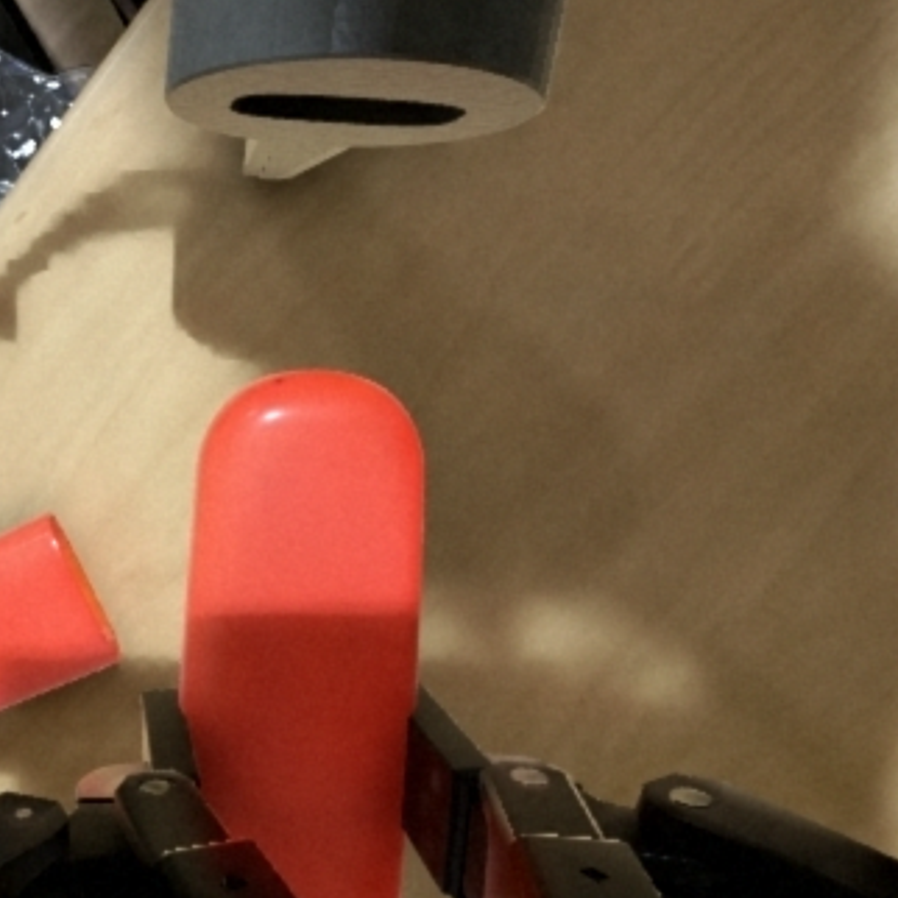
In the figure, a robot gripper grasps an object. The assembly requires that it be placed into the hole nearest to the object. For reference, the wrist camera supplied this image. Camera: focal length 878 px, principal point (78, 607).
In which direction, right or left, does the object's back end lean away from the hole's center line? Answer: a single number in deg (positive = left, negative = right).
-4.7
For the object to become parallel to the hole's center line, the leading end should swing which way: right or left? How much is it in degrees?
Right, 4.7 degrees
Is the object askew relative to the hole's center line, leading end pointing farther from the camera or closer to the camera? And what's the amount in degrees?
Farther, 0.4 degrees
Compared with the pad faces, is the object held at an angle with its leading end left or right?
Right
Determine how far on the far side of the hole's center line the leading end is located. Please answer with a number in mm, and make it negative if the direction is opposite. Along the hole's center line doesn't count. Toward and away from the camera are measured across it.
-12.4
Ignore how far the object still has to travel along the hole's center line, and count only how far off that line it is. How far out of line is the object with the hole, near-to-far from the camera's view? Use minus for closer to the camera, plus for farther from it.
-12.4 mm
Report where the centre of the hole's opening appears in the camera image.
(345, 111)
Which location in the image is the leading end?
(312, 370)
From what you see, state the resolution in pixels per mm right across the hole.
6.5
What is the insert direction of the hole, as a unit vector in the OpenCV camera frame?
[0.06, -0.95, -0.31]
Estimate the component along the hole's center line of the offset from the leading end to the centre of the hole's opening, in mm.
39.2 mm
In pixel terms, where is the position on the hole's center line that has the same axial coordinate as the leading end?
(309, 367)
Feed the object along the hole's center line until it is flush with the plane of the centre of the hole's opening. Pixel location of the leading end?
(351, 90)
